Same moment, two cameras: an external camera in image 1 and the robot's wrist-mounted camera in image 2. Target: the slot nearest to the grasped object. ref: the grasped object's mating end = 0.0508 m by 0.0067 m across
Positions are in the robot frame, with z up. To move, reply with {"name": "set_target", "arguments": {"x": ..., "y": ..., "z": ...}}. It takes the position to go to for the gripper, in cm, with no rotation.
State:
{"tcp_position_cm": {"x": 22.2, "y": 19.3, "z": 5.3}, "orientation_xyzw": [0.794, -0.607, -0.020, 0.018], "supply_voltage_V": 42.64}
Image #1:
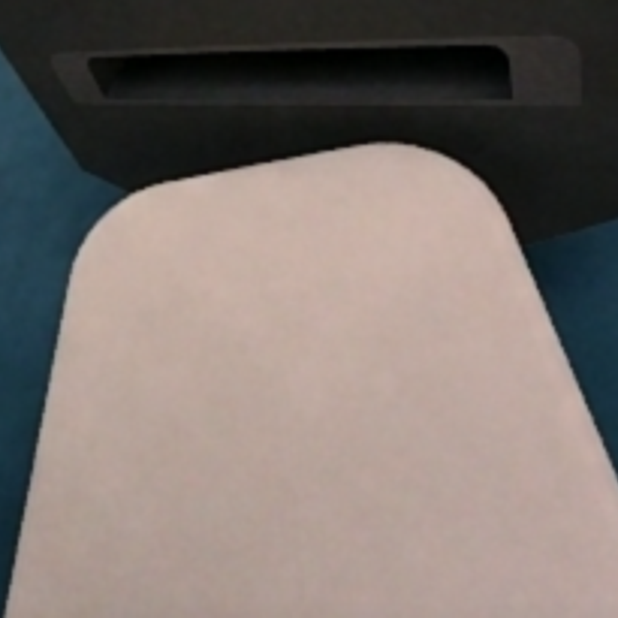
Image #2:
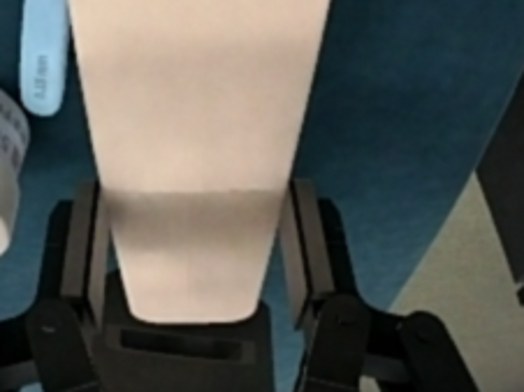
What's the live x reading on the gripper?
22.2
